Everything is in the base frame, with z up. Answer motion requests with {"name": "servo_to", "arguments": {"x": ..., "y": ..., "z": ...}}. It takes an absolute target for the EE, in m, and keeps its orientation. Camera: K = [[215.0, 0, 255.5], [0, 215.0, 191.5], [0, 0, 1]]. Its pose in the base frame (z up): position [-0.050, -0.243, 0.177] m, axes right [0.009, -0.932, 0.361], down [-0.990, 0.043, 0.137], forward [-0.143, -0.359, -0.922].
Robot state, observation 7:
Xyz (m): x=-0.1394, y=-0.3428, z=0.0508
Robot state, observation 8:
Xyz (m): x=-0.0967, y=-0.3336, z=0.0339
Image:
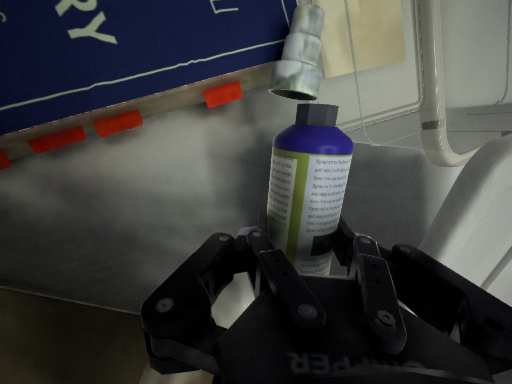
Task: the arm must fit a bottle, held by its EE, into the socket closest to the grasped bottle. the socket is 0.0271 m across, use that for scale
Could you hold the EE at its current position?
{"name": "servo_to", "arguments": {"x": -0.0967, "y": -0.3336, "z": 0.0339}}

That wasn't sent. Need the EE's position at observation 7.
x=-0.1394, y=-0.3428, z=0.0508

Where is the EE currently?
x=-0.0967, y=-0.3336, z=0.0339
